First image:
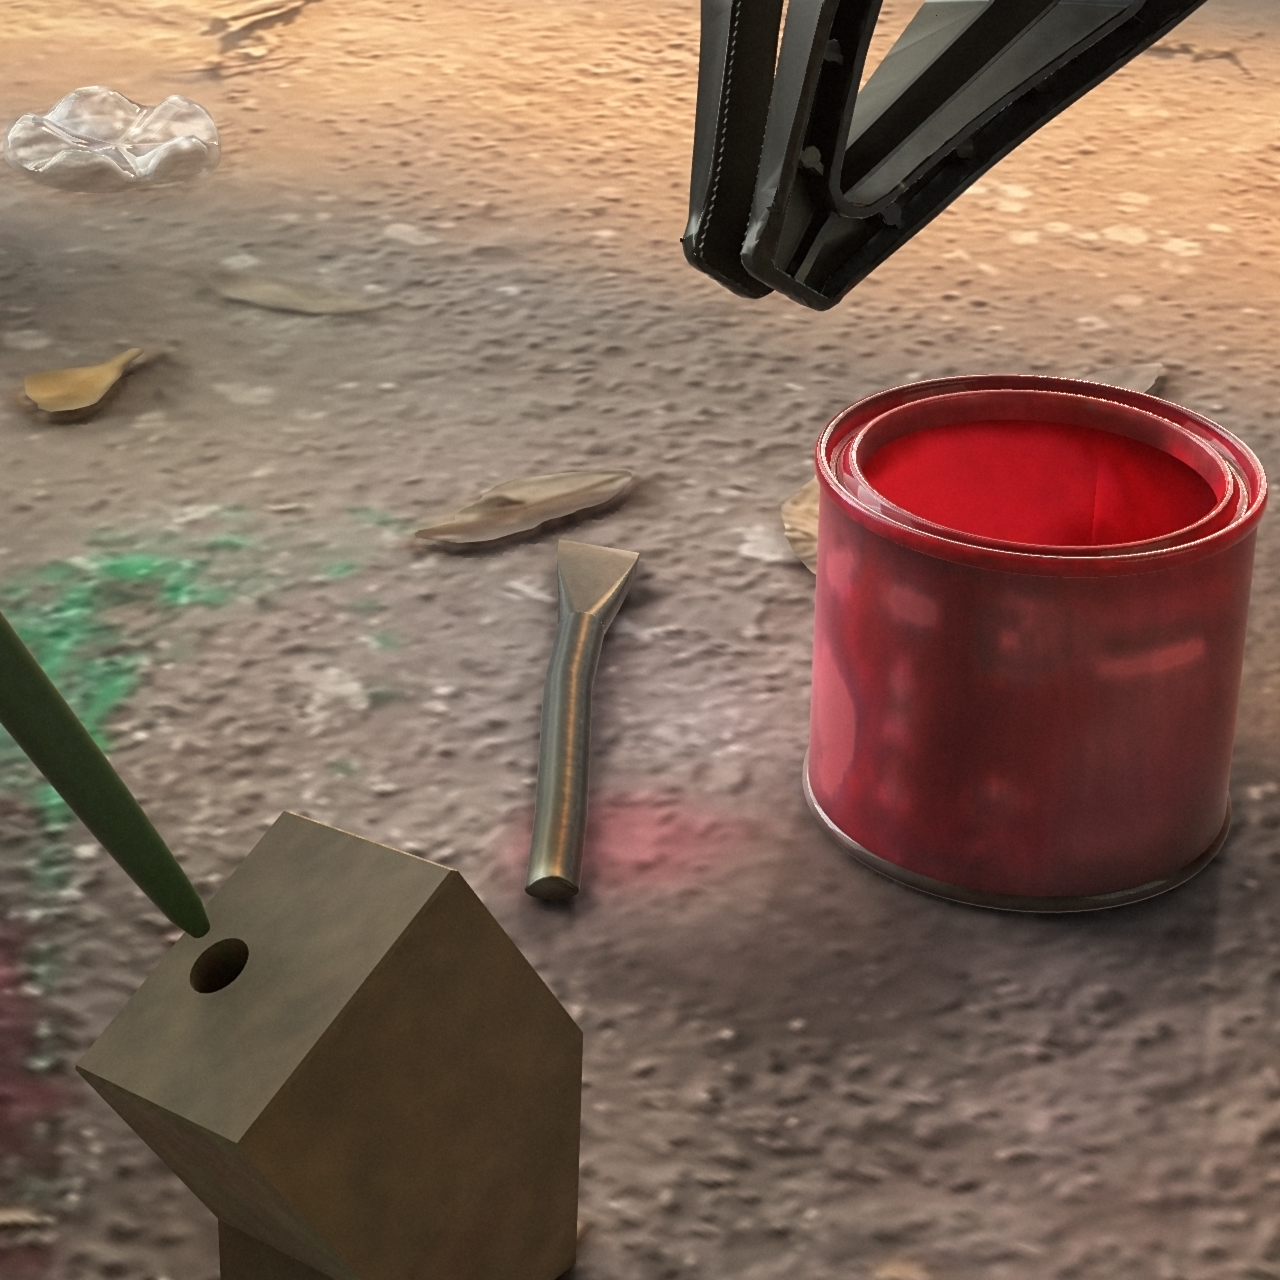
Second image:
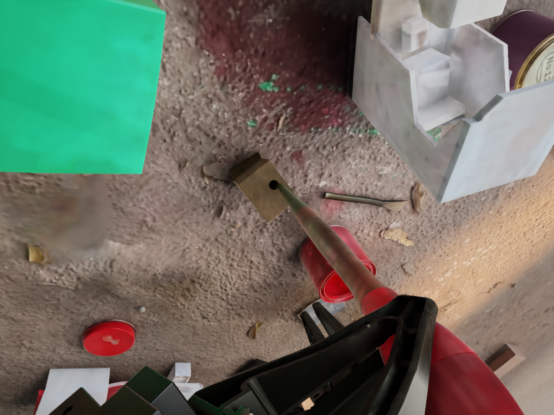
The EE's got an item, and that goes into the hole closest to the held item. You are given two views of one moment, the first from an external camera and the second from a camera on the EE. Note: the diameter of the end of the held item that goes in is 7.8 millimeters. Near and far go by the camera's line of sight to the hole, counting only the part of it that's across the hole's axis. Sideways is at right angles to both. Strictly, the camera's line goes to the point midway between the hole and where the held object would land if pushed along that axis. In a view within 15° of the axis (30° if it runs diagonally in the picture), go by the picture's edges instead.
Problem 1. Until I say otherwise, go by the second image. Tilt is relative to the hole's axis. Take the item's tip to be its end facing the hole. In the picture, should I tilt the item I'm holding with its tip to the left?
Yes

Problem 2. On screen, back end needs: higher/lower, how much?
Higher, 5°

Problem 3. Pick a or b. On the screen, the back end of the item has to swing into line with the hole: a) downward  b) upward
b

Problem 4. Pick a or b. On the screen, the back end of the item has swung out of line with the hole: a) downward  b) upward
a

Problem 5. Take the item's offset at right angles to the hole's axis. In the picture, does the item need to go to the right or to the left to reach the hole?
It needs to go to the left.
